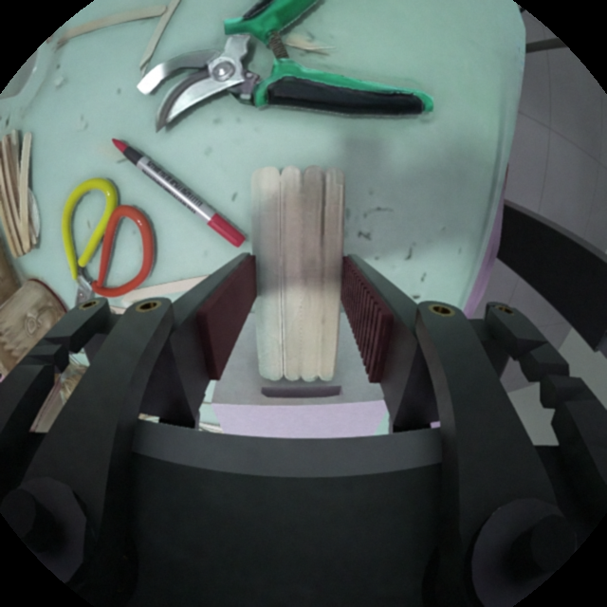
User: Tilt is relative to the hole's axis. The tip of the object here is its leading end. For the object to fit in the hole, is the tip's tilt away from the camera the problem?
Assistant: No

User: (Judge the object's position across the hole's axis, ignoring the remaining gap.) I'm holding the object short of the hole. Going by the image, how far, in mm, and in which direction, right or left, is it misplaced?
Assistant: 3 mm, left

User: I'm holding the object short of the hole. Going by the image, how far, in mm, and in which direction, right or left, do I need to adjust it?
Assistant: 3 mm, right

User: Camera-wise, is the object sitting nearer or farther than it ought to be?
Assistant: farther

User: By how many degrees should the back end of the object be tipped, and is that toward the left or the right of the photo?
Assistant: 2°, toward the right.

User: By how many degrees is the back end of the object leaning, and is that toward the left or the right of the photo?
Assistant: 2°, toward the left.

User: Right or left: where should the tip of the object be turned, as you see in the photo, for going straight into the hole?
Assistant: left

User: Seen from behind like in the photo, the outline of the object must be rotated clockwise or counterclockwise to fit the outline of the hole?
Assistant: counterclockwise
